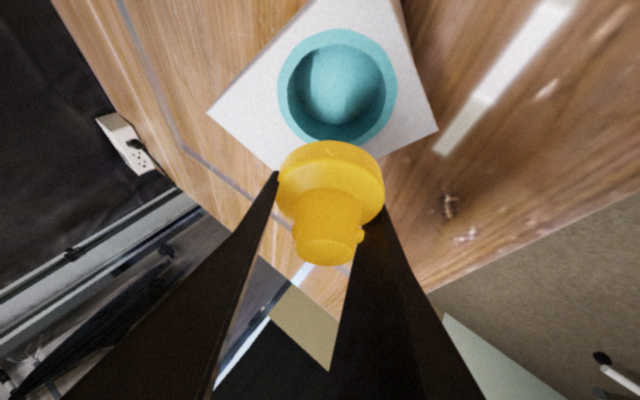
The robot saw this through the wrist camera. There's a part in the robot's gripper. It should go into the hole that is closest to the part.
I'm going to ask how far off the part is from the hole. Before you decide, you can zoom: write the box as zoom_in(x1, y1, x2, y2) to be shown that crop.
zoom_in(250, 0, 580, 330)
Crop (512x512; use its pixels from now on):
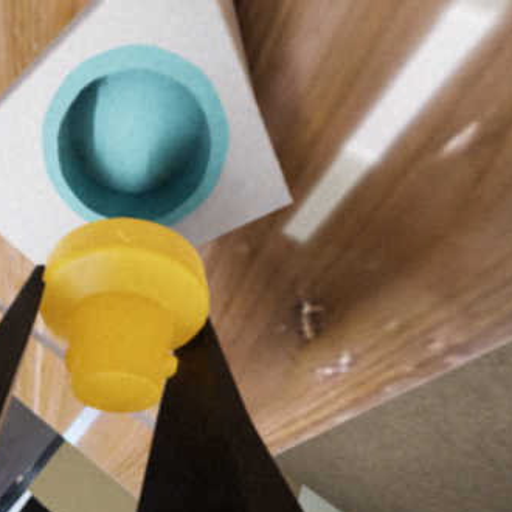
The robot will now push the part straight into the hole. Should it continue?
No. Move the part 17.0 mm towards the camera. Then guide it straight in.
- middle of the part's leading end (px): [123, 284]
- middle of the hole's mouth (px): [132, 158]
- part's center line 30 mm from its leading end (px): [116, 393]
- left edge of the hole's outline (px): [57, 154]
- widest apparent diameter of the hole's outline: 156 px
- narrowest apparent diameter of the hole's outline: 152 px
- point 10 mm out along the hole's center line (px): [131, 177]
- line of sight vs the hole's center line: 26°
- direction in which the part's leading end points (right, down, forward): [0.08, -0.77, 0.64]
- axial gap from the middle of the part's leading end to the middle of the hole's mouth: 32.3 mm
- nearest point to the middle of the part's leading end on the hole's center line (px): [127, 230]
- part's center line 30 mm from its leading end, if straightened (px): [115, 393]
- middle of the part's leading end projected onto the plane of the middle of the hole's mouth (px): [128, 211]
